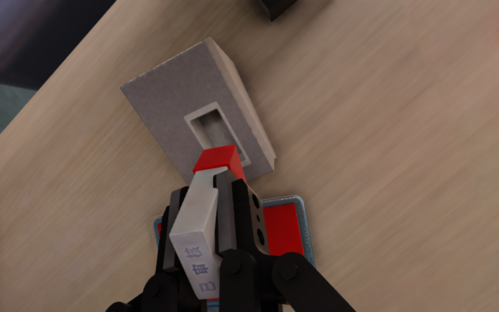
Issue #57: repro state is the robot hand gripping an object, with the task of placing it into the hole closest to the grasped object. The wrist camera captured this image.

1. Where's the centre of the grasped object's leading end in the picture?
(228, 176)
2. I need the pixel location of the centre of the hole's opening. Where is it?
(218, 140)
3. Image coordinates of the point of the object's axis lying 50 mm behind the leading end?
(208, 239)
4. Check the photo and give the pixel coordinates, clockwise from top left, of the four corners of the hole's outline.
(189, 121), (216, 108), (246, 159), (220, 170)
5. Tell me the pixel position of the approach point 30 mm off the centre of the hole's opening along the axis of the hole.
(209, 164)
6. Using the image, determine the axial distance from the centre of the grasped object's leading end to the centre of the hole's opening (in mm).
34 mm
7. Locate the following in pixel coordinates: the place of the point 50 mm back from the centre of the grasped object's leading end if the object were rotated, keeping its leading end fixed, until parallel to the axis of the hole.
(211, 243)
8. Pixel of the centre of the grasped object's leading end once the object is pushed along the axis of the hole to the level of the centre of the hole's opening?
(235, 148)
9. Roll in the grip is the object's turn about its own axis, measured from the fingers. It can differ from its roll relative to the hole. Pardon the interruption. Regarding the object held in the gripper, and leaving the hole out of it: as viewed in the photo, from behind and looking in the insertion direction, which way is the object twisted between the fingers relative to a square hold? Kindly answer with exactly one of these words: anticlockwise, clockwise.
clockwise
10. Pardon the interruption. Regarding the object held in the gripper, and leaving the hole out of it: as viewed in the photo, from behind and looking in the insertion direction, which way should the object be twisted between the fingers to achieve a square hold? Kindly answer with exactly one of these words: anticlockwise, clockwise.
anticlockwise
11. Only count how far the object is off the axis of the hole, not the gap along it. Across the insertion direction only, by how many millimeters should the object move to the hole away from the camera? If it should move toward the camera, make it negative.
-2 mm
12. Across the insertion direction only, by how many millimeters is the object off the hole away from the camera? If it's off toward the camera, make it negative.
+2 mm
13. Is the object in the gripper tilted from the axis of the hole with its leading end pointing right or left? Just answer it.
right
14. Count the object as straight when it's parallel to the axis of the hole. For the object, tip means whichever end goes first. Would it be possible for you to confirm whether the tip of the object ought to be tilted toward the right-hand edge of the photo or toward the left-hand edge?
It ought to be tilted toward the left-hand edge.
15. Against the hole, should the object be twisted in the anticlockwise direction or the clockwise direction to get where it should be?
anticlockwise
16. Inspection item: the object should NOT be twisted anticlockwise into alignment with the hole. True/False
False
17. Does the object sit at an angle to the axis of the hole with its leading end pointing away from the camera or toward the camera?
away
